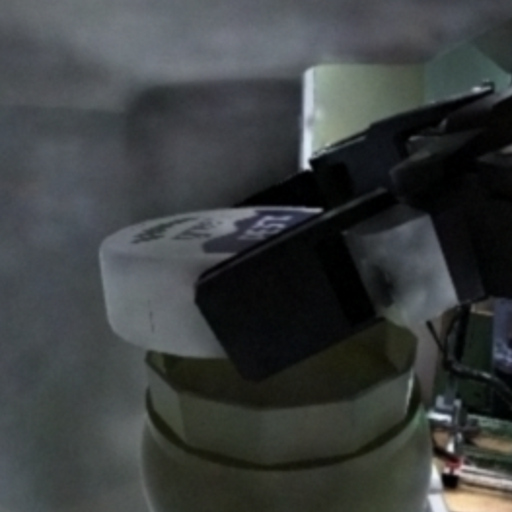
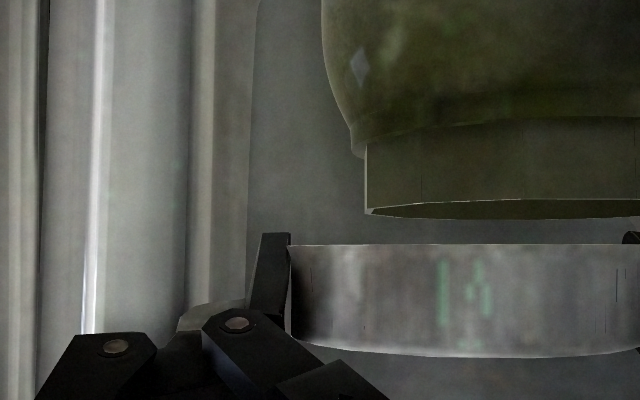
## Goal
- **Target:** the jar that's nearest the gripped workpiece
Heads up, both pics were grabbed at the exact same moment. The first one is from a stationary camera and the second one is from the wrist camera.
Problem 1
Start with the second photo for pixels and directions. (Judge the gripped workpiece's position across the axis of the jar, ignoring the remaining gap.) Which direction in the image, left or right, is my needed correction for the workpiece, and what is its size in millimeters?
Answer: Right, 14.0 mm
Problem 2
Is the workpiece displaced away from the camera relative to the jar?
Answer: Yes
